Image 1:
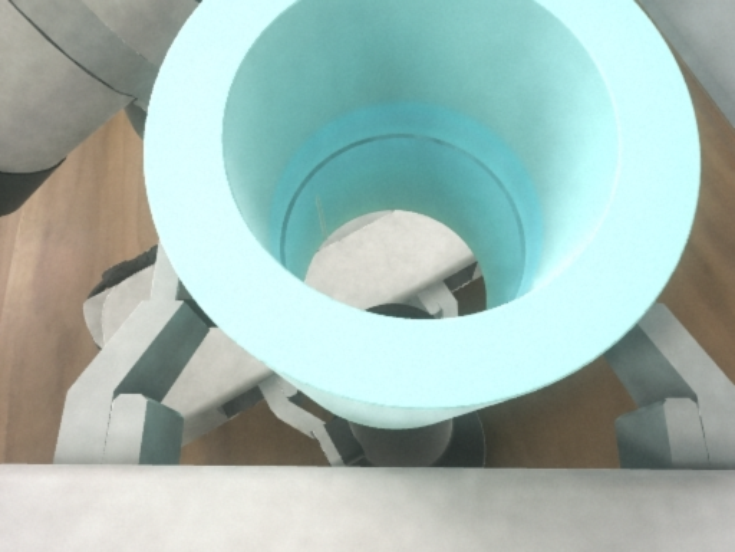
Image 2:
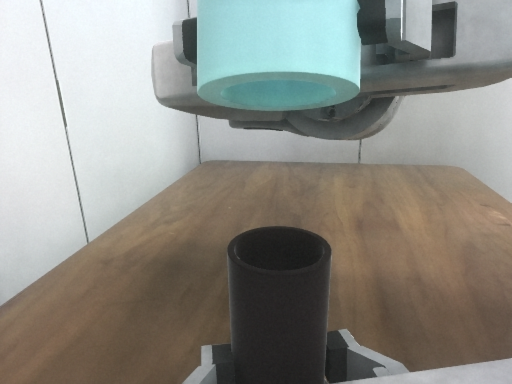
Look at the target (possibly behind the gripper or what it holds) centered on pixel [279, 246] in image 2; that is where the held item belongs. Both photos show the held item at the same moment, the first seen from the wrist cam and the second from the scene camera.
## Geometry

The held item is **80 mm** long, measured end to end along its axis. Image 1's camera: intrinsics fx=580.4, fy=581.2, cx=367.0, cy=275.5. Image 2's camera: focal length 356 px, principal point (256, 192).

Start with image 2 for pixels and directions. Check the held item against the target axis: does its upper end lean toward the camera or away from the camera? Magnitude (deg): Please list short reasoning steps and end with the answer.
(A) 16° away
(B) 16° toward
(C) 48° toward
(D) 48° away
If it were straight, the held item would be seen about 87° from end-on
It's seen about 103° from end-on
Its upper end leans 103 - 87 = 16° away from the camera, so its leading end points toward the camera
Final answer: A

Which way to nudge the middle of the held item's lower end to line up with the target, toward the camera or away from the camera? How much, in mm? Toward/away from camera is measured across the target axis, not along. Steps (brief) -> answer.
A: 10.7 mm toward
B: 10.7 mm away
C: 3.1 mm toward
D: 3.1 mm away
Image 2: leading end at (277, 95), target at (279, 246)
Image 1: leading end at (394, 295), target at (391, 358)
Let g be the gap along the axis, d the offset away from image 2's camera, and s the offset to the right in image 2
s ≈ -0.4 mm
In image 2 it looks 59.6 mm out along the axis: 0.89 g + 0.46 d = 59.6
In image 1 it looks 15.1 mm out along the axis: 0.4 g - 0.89 d - 0.19 s = 15.1
Solving: g = 61.4 mm, d = 10.7 mm
Final answer: A
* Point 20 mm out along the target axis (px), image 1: (388, 333)
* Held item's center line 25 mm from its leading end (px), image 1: (399, 266)
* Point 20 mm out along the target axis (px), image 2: (278, 202)
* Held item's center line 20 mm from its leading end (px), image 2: (277, 45)
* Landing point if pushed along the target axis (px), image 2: (277, 235)
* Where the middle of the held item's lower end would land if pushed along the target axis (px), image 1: (403, 386)

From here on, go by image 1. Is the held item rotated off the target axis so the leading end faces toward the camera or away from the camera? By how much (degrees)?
16° away

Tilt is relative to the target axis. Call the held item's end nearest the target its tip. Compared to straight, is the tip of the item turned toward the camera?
No
